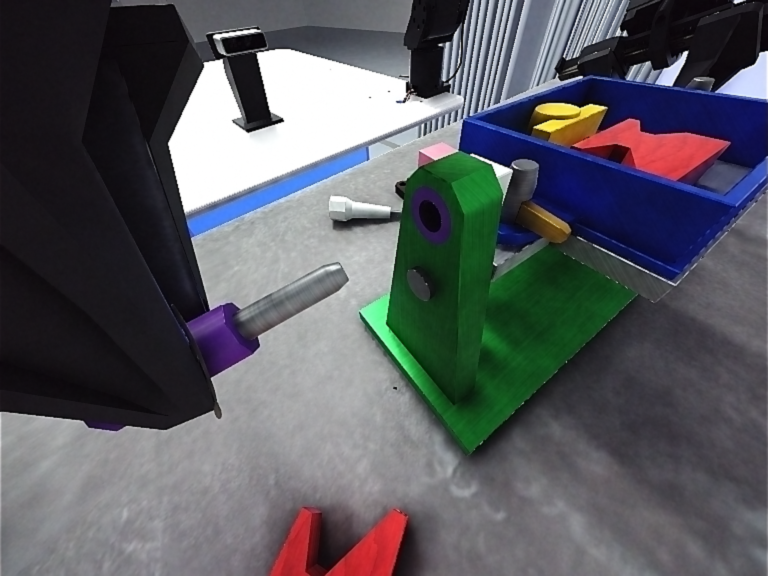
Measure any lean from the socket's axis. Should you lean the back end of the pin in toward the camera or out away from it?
toward
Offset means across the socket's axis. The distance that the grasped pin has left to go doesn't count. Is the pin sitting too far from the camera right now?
Yes
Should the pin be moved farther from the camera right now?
No
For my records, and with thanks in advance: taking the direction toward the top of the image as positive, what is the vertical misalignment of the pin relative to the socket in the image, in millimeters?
-2.3 mm
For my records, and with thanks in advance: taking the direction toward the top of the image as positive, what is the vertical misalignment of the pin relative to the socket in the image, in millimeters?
-2.3 mm
